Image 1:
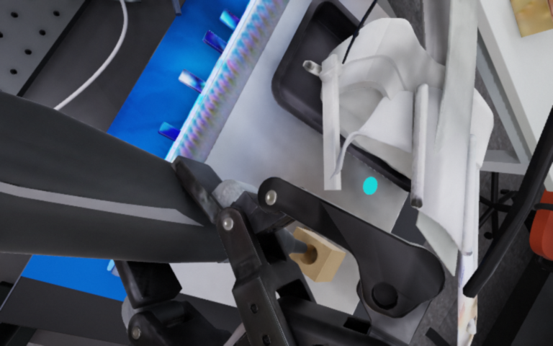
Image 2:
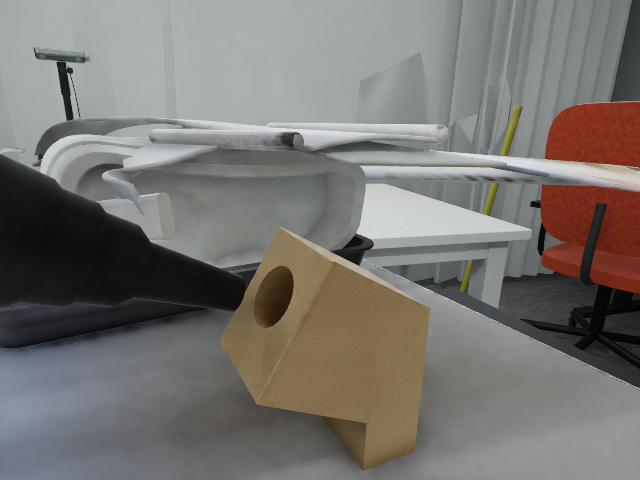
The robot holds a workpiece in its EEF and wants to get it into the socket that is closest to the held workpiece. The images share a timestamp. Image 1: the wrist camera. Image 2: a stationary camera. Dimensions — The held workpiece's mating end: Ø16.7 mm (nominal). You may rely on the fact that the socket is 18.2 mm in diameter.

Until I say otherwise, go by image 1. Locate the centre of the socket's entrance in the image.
(308, 254)

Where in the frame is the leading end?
(302, 247)

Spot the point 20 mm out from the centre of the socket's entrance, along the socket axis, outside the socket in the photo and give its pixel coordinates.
(298, 252)

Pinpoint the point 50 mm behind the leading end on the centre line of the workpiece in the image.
(269, 239)

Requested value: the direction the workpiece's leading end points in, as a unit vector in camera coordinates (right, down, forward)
[0.56, 0.34, 0.76]

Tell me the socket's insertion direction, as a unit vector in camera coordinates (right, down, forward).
[0.50, 0.32, 0.81]

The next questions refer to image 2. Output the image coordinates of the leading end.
(235, 293)

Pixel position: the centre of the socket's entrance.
(272, 296)

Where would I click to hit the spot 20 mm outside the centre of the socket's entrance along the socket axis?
(210, 272)

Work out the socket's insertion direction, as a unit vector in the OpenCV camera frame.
[0.73, 0.37, 0.58]

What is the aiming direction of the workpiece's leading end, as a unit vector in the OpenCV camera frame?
[0.76, 0.30, 0.58]

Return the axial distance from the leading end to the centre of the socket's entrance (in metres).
0.009 m

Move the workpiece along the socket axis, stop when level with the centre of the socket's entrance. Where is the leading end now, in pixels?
(262, 302)

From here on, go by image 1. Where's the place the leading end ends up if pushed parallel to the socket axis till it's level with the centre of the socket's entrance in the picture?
(306, 248)

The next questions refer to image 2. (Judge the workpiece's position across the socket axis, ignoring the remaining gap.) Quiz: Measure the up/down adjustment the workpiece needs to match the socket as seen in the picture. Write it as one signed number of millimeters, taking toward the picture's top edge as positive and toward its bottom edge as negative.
+3 mm

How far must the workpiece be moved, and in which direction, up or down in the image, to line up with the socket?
3 mm up

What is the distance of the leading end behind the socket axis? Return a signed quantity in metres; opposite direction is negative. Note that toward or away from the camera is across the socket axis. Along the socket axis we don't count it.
+0.004

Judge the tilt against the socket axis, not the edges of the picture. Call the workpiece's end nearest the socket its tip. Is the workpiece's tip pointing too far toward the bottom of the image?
No

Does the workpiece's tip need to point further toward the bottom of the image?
Yes

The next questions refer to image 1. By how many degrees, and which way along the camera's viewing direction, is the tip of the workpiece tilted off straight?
4.5° toward the camera

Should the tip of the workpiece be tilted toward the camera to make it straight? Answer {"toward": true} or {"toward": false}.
{"toward": false}
